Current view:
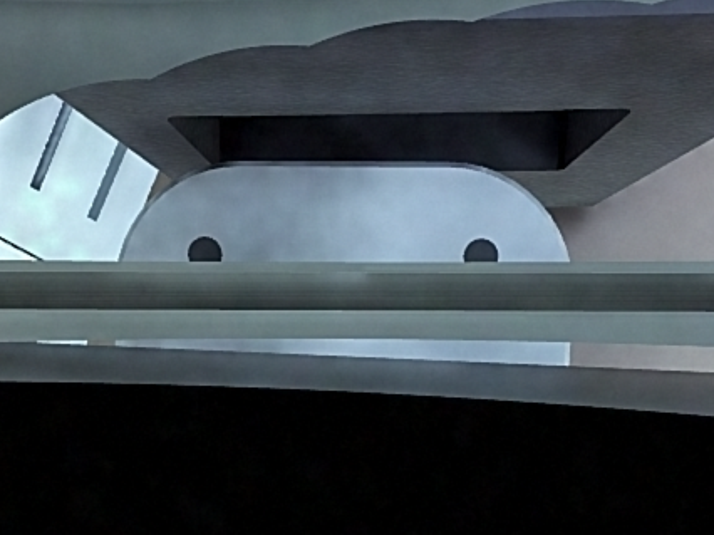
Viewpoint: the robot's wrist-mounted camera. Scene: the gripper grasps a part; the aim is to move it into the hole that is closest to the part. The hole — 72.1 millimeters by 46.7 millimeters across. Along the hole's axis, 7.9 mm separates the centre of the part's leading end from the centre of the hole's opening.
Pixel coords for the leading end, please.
(342, 194)
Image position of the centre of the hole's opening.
(390, 147)
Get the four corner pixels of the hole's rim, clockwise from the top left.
(163, 116), (636, 108), (562, 170), (221, 174)
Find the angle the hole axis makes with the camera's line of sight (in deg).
77.9°
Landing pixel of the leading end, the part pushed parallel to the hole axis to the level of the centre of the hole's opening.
(343, 148)
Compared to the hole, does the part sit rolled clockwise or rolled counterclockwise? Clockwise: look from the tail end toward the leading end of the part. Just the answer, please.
Clockwise
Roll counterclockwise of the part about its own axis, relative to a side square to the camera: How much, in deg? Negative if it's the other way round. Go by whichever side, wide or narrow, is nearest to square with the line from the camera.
-0.1
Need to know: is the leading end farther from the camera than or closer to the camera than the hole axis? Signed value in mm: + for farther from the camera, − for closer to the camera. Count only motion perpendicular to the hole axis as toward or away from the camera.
0.2
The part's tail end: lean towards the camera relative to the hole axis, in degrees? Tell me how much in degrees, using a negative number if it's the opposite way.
4.8
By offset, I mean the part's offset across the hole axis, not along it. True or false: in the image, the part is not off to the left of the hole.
False
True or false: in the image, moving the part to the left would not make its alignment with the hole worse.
False
